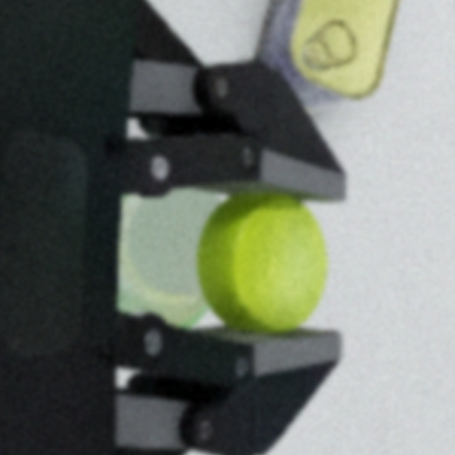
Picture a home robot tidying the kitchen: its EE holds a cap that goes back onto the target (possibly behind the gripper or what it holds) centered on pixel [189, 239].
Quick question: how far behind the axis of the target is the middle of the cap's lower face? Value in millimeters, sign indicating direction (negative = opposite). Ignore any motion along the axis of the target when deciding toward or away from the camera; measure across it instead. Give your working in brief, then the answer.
Leading end at (249, 262), target at (189, 239)
Gap along the axis ≈ 15.2 mm
Pushed straight on, it lands at (223, 262)
Its miss has a component of 31.7 px away from the viewer
Scale that way ≈ 3.73 px/mm
Offset = 31.7 / 3.73 = 8.5 mm
So: 8.5

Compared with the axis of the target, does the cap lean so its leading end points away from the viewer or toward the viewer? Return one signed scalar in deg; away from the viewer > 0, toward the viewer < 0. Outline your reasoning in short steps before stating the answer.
If it were straight, the cap would be seen about 26° from end-on
It's seen about 41° from end-on
Its tail end leans 41 - 26 = 15° away from the viewer, so its leading end points toward the viewer
So: -15

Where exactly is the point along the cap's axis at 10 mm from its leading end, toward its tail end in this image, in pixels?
(279, 263)

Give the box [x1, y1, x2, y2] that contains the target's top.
[139, 183, 237, 295]
